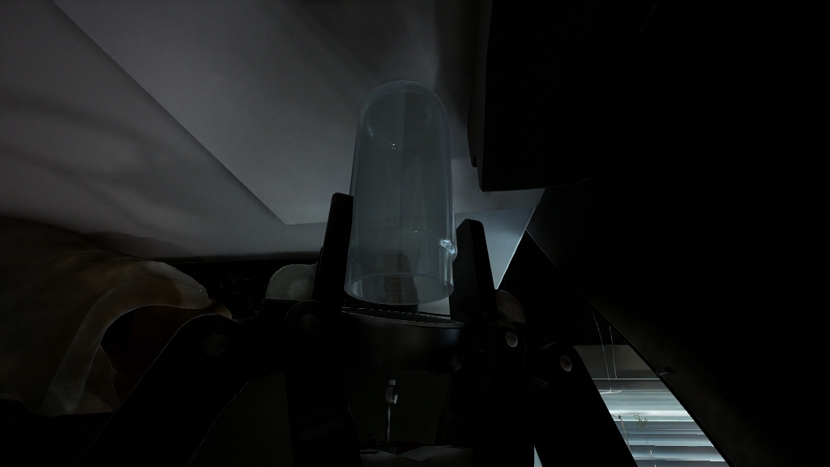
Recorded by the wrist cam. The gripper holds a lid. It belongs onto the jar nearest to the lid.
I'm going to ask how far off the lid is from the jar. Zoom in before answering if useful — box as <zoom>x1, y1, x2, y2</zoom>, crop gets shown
<zoom>320, 210, 510, 400</zoom>
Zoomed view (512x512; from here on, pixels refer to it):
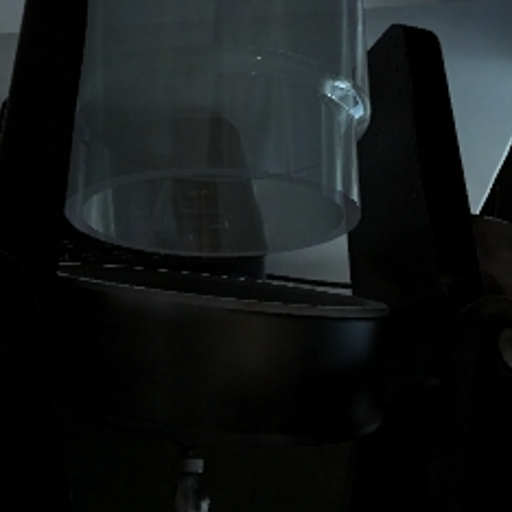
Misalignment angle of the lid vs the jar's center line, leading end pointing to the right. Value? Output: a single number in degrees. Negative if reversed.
6
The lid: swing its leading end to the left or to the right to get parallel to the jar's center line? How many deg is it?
6° left
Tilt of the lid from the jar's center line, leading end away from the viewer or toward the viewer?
toward
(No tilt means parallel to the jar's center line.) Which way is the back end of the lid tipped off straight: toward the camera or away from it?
The back end is tipped away from the camera.
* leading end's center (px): (211, 283)
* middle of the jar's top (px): (213, 220)
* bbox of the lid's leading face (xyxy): [29, 262, 390, 309]
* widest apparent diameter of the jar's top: 296 px
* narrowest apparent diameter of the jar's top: 90 px
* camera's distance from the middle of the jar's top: 10.9 cm
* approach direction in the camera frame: [0.00, -0.88, 0.47]
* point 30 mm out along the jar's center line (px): (207, 476)
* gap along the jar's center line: 8.4 mm
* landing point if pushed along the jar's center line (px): (213, 218)
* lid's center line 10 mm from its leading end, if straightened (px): (209, 368)
